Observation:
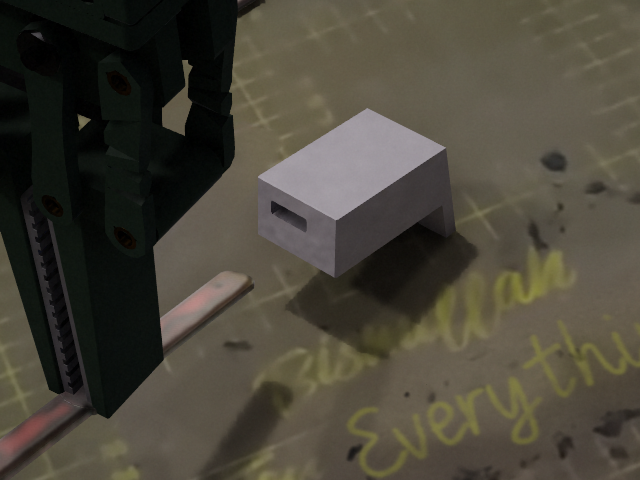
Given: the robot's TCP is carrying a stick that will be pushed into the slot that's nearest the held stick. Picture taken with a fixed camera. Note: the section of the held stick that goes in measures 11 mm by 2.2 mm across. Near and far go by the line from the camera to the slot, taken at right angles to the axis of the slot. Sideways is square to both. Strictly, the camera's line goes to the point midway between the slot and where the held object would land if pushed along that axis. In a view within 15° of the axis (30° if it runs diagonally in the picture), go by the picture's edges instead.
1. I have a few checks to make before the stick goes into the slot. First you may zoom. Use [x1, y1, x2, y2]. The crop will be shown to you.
[130, 120, 380, 370]
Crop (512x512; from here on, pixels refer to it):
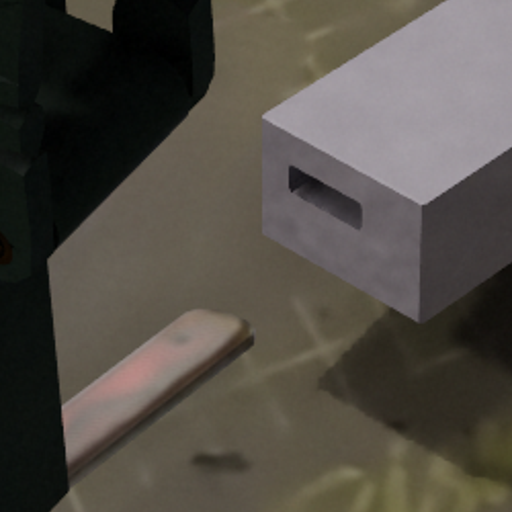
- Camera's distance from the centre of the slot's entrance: 55.5 cm
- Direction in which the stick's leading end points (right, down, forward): [0.55, -0.43, 0.71]
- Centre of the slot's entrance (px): (324, 197)
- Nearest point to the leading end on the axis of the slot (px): (214, 269)

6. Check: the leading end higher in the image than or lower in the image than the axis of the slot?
Lower

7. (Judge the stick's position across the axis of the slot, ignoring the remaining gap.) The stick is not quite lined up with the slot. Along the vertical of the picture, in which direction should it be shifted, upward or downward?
Upward

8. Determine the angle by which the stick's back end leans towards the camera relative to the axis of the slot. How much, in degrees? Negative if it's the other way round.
8.8
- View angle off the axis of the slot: 53.7°

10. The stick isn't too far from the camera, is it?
Yes, it is.

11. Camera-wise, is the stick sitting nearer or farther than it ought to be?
farther
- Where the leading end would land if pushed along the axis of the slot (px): (342, 246)
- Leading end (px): (232, 319)
